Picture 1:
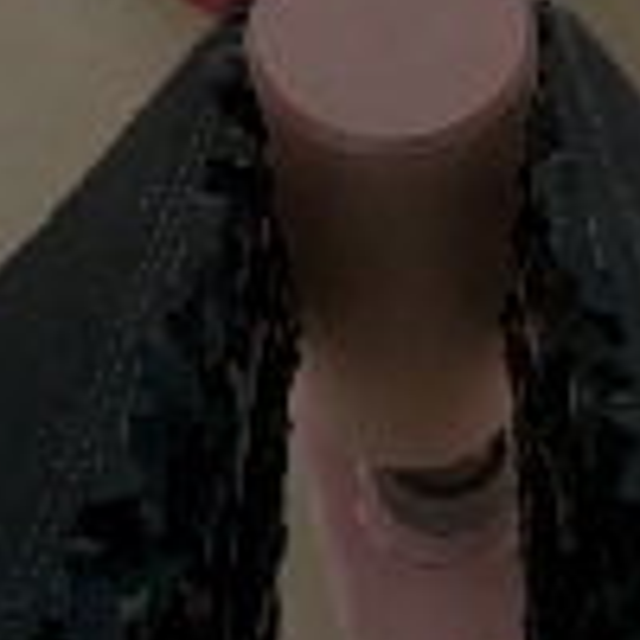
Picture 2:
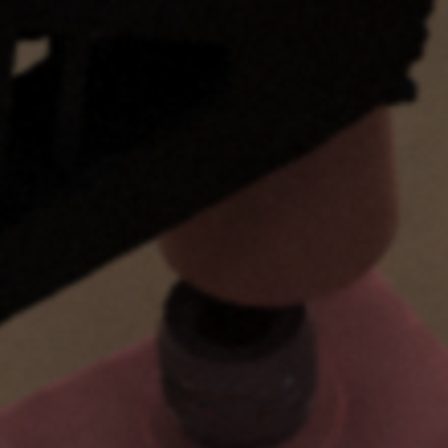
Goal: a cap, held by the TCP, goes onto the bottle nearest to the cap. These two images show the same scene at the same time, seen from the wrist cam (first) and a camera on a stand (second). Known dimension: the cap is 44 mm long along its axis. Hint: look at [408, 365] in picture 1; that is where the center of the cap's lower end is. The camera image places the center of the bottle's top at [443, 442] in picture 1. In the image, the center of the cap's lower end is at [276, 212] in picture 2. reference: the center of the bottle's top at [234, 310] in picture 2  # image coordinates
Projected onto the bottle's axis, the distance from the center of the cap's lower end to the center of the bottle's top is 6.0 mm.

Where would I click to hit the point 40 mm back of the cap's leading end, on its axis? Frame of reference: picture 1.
[392, 68]

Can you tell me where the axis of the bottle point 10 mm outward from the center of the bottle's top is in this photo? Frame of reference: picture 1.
[442, 391]

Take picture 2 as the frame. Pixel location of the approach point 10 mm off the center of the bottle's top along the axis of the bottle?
[226, 212]

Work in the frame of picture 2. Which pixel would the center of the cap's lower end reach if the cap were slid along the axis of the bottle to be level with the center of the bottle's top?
[279, 270]

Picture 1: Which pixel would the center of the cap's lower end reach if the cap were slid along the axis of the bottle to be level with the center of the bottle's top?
[410, 396]

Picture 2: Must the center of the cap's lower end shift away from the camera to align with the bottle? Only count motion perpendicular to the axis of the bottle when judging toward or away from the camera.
No

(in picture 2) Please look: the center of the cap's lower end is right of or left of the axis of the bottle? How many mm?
Right, 3.4 mm

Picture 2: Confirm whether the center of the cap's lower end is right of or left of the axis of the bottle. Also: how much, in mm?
Right, 3.4 mm

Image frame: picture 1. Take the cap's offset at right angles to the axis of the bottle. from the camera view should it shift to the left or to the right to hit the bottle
to the right
